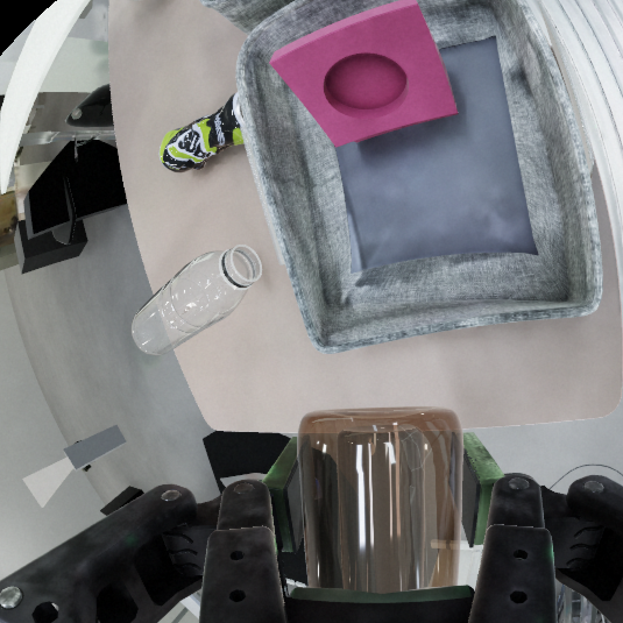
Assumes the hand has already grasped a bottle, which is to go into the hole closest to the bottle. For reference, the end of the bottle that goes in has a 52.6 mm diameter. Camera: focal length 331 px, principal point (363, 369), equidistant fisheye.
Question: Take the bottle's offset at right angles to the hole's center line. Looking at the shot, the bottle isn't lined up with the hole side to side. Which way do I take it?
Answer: Left
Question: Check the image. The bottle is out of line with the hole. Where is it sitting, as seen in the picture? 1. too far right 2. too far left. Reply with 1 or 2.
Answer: 1
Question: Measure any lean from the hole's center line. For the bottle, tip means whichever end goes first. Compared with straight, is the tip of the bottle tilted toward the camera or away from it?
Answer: The tip is tilted 7° toward the camera.
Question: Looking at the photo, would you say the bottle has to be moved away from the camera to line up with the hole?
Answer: Yes
